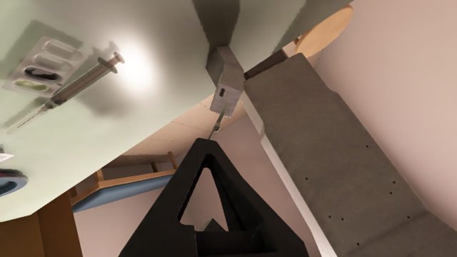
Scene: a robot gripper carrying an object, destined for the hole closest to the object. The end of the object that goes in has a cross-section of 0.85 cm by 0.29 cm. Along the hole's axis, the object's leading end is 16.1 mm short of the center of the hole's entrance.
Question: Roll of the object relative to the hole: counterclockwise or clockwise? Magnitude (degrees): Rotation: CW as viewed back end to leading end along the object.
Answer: Unclear from this view: probably between 16° clockwise and 16° counterclockwise. A closer look or another angle would help.
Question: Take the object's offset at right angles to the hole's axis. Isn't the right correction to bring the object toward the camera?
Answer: Yes
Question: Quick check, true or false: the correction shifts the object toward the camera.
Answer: True
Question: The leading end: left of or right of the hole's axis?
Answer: right
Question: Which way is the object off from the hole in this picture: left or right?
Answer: right
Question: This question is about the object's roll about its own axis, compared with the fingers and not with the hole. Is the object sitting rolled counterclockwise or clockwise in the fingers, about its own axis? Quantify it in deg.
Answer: Hard to tell from this view: somewhere between 9° clockwise and 23° counterclockwise. I'd look again from closer, or from another side.
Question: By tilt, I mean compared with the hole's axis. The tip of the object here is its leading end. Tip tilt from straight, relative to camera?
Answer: 3° away from the camera.
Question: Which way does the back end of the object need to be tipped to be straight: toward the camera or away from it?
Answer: The back end needs to be tipped away from the camera.
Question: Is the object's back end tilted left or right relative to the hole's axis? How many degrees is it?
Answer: 9° left
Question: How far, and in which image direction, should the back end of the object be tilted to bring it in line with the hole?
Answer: 9° to the right
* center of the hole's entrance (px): (222, 92)
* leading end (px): (227, 103)
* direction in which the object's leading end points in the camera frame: [0.22, -0.57, 0.79]
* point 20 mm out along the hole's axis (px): (219, 102)
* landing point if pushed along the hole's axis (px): (228, 95)
